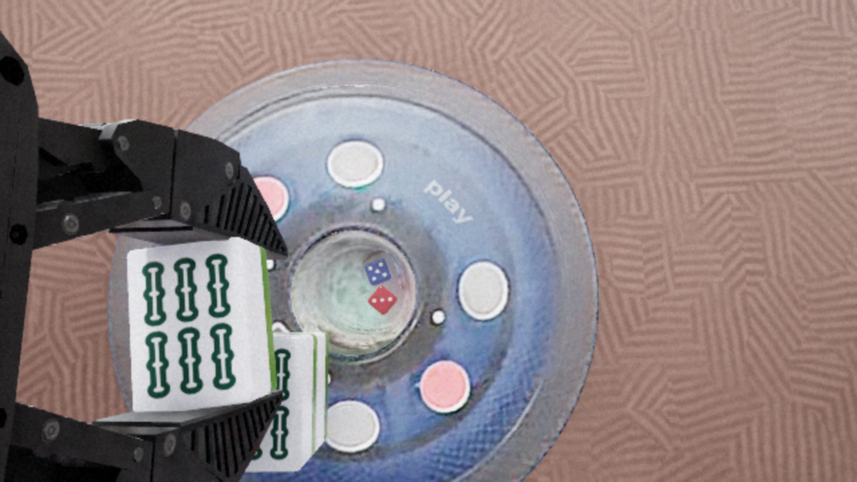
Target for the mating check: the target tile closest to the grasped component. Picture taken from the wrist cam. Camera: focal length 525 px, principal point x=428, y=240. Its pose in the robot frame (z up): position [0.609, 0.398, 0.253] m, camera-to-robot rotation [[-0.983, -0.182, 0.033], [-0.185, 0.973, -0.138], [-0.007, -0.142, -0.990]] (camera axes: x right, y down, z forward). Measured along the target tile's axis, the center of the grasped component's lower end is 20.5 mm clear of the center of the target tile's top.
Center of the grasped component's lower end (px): x=220, y=324
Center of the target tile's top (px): x=254, y=403
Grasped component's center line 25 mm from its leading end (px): x=187, y=324
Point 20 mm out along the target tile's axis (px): x=234, y=413
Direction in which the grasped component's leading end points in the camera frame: [0.00, 0.15, 0.99]
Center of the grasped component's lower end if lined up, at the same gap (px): x=234, y=413
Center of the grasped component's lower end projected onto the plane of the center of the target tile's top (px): x=242, y=323
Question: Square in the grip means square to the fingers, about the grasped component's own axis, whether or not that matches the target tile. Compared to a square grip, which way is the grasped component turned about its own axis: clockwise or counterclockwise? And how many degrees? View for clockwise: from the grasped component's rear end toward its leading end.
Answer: Counterclockwise, 7°
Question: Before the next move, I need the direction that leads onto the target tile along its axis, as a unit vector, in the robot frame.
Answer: [0.00, 0.00, -1.00]
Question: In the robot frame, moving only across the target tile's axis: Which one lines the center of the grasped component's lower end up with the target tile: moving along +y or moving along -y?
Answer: +y
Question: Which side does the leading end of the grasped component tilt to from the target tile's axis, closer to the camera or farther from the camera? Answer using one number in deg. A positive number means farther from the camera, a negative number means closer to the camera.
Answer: 0
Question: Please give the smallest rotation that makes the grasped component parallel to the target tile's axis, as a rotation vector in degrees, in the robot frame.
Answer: [-1, 0, 0]
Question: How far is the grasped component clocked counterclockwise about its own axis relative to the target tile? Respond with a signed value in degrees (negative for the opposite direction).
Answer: 7
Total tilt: 1°
